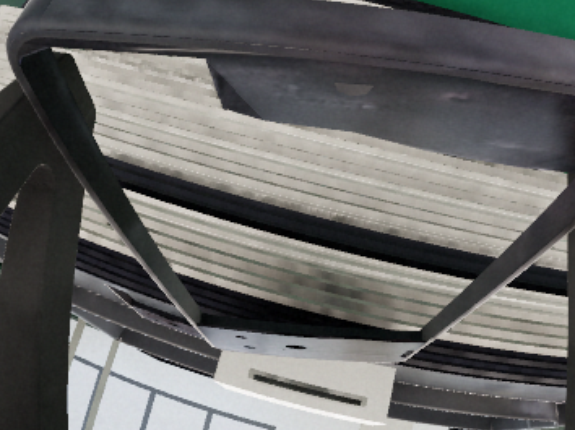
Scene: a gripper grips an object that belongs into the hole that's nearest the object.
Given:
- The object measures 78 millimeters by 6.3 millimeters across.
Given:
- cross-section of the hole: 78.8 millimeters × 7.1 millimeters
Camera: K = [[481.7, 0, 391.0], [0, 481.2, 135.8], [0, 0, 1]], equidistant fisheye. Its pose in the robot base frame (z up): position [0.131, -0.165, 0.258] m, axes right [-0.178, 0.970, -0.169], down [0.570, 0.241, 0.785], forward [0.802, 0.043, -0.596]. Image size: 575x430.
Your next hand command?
Twist the object 11 degrees clockwise, as seen from its back end. Move the object 0.0018 m right and 0.0045 m down in the image. Then slide it straight in.
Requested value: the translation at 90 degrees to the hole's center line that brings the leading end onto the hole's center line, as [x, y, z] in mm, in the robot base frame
[0.0, 2.5, 4.1]
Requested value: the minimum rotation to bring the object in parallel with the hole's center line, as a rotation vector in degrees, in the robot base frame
[0, 0, 0]
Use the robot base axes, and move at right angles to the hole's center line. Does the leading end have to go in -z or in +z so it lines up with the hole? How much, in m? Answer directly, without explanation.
0.0041 m +z
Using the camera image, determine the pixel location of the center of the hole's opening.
[307, 388]
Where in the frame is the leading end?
[308, 352]
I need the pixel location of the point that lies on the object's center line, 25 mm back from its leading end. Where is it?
[310, 341]
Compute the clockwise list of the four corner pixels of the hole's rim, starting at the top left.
[249, 367], [368, 397], [365, 407], [247, 377]
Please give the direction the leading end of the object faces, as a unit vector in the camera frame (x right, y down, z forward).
[-0.18, 0.57, 0.80]
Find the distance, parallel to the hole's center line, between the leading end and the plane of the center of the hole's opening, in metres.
Unclear when looking along the axis: probably 0.1010 to 0.1340 m. A look from the side would help.
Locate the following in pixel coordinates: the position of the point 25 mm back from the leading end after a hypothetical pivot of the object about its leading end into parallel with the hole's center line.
[309, 341]
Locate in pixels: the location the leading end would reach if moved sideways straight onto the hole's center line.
[312, 363]
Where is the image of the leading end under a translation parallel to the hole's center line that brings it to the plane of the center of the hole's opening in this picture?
[305, 381]
